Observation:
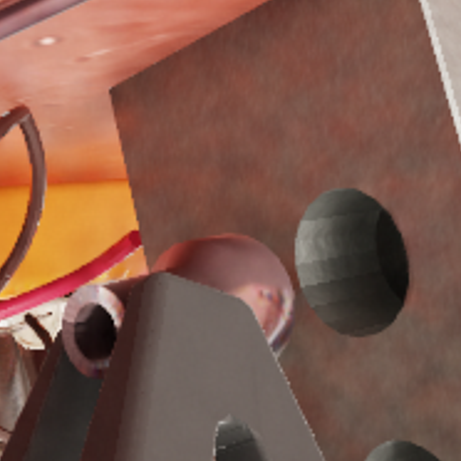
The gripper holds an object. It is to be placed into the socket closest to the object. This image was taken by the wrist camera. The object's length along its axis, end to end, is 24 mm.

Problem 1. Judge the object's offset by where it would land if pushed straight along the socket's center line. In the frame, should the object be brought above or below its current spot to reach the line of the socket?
Above
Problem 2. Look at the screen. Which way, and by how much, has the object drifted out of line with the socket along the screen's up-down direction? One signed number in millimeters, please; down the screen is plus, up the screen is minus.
+1.9 mm
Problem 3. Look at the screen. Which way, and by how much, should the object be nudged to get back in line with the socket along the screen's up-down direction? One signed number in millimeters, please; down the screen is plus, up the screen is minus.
-1.9 mm
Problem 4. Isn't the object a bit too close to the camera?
No
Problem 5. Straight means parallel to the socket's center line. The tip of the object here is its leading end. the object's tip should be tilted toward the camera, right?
yes
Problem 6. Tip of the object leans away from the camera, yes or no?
Yes
